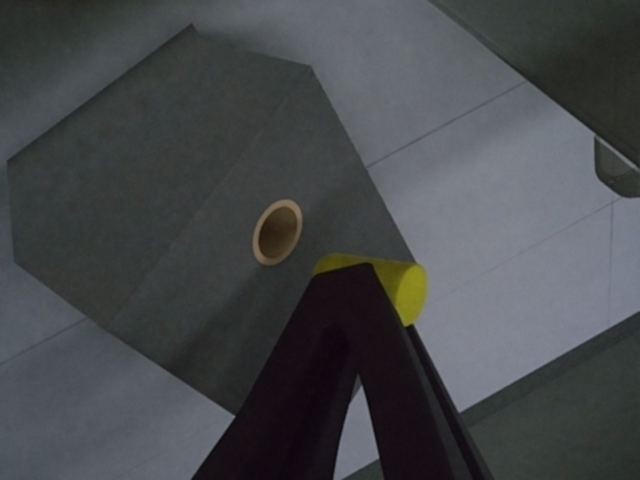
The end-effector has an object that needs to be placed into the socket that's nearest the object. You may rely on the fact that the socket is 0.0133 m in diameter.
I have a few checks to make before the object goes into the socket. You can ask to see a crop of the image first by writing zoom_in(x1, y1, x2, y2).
zoom_in(220, 140, 490, 410)
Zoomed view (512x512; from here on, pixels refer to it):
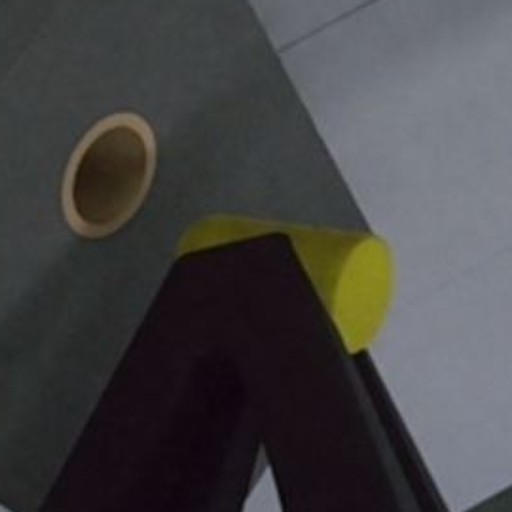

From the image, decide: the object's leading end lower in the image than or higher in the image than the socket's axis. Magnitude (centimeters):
0.4 cm lower

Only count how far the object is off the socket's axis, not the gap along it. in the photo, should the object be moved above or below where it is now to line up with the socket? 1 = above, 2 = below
1

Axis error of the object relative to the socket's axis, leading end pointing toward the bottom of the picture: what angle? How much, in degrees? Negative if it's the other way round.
10

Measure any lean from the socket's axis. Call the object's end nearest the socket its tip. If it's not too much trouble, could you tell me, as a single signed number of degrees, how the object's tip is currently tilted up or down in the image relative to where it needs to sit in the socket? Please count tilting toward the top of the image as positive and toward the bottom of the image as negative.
-10°

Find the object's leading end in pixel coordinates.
(185, 251)

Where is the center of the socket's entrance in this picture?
(110, 175)

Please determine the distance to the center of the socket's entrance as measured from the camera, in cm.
15.8 cm

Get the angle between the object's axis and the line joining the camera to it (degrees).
55

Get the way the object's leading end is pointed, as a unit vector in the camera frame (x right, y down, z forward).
[-0.79, -0.16, 0.58]

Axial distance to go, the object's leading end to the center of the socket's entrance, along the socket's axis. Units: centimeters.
1.5 cm

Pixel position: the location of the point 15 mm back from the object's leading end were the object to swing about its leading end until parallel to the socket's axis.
(283, 298)

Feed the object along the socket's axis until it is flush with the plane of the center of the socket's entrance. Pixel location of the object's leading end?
(96, 208)

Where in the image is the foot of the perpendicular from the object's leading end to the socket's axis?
(199, 216)
